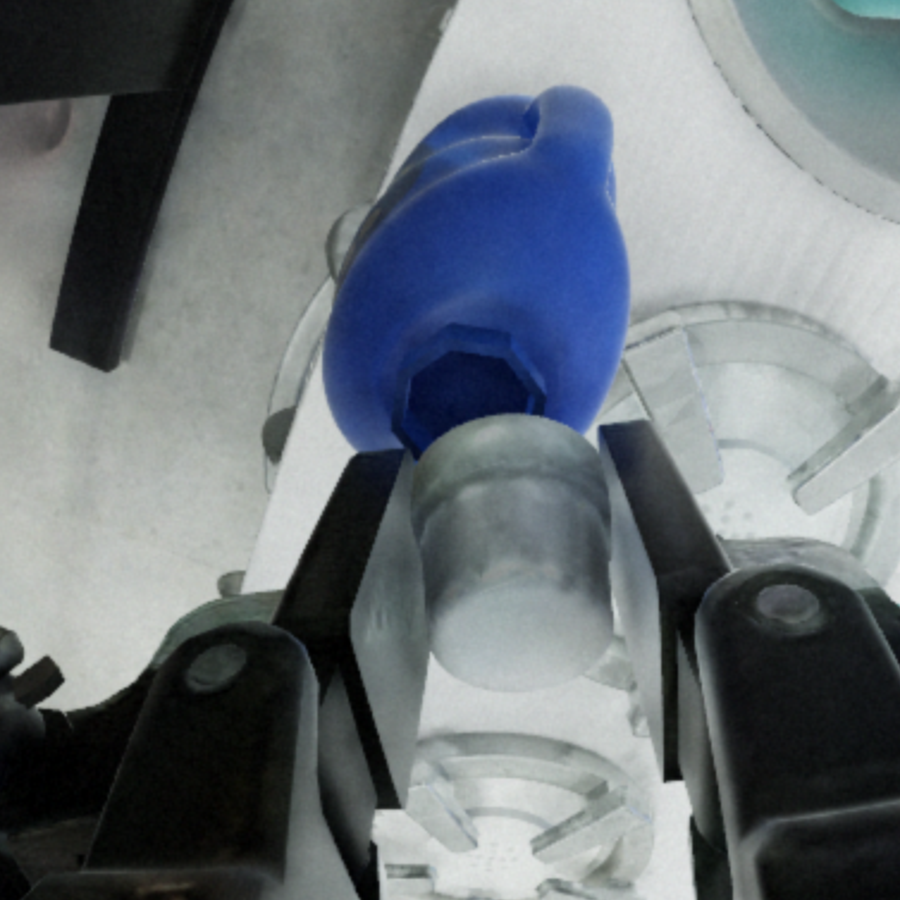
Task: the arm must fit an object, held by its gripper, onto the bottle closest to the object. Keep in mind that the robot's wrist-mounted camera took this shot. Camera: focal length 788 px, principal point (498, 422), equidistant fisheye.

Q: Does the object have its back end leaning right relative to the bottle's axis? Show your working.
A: Leading end at (509, 493)
20 mm back along its center line: (519, 616)
If it were straight, that would be at (512, 590)
The difference has a component of 7.9 px right
At about 9.8 px/mm, that's 7.9 / 9.8 = 0.8 mm
Its back end leans asin(0.8 / 20) = 2° that way, so its leading end points left
=> yes

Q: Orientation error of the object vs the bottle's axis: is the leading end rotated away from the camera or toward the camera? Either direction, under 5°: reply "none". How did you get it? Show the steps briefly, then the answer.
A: Leading end at (509, 493)
20 mm back along its center line: (519, 616)
If it were straight, that would be at (512, 590)
The difference has a component of 27.7 px away from the camera
At about 7.75 px/mm, that's 27.7 / 7.75 = 3.6 mm
Its back end leans asin(3.6 / 20) = 10° that way, so its leading end points toward the camera
=> toward

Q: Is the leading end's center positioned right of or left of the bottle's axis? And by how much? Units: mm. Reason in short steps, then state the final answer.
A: Leading end at (509, 493), bottle at (467, 414)
Gap along the axis ≈ 4.1 mm
Pushed straight on, it lands at (509, 478)
Its miss has a component of 42.5 px right
Scale that way ≈ 8.02 px/mm
Offset = 42.5 / 8.02 = 5.3 mm
=> right, 5.3 mm

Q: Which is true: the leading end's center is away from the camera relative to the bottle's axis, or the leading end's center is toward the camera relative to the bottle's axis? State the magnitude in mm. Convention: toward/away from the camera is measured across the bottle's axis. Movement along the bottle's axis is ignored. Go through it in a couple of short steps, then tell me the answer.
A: Leading end at (509, 493), bottle at (467, 414)
Gap along the axis ≈ 4.1 mm
Pushed straight on, it lands at (509, 478)
Its miss has a component of 63.5 px away from the camera
Scale that way ≈ 7.22 px/mm
Offset = 63.5 / 7.22 = 8.8 mm
=> away, 8.8 mm

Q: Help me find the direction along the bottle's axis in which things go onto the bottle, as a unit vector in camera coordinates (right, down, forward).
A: [-0.01, -0.41, 0.91]
